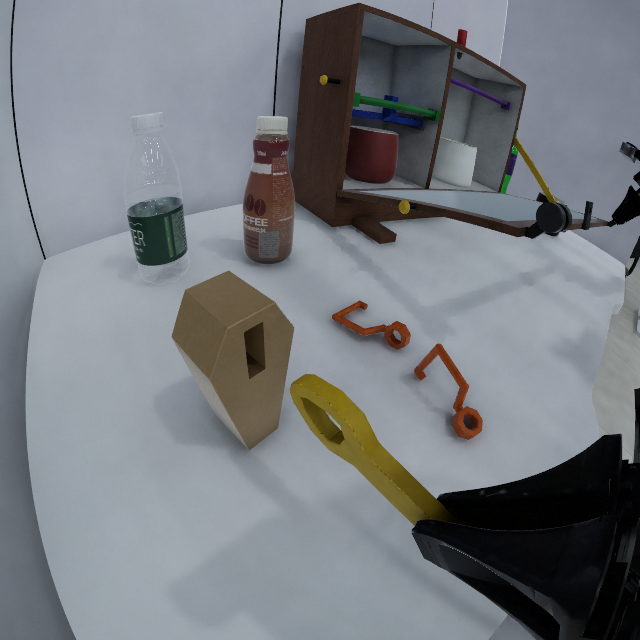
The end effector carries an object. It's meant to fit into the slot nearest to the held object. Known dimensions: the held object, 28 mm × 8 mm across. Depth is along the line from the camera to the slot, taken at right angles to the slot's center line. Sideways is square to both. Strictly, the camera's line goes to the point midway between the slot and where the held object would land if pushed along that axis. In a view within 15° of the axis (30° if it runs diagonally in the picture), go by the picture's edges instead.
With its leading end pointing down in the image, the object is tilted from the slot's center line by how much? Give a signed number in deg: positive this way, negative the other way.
-9
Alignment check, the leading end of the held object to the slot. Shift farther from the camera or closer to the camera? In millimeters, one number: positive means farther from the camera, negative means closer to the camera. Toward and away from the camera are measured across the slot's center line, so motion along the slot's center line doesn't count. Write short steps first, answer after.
Leading end at (297, 381), slot at (255, 352)
Gap along the axis ≈ 25.0 mm
Pushed straight in, it lands at (258, 350)
Its miss has a component of 1.0 px farther from the camera
Scale that way ≈ 1.25 px/mm
Offset = 1.0 / 1.25 = 0.8 mm
Final answer: -0.8
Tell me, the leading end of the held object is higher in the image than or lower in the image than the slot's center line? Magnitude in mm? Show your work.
Leading end at (297, 381), slot at (255, 352)
Gap along the axis ≈ 25.0 mm
Pushed straight in, it lands at (258, 350)
Its miss has a component of 3.6 px up in the image
Scale that way ≈ 2.2 px/mm
Offset = 3.6 / 2.2 = 1.6 mm
Final answer: 1.6 mm higher
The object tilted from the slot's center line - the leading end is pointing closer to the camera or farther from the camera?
closer
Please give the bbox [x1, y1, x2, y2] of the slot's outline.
[243, 321, 265, 379]
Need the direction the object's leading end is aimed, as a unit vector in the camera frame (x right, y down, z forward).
[-0.67, -0.65, 0.36]
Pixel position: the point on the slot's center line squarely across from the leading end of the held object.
(294, 384)
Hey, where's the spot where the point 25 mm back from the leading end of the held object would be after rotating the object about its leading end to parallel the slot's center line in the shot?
(343, 417)
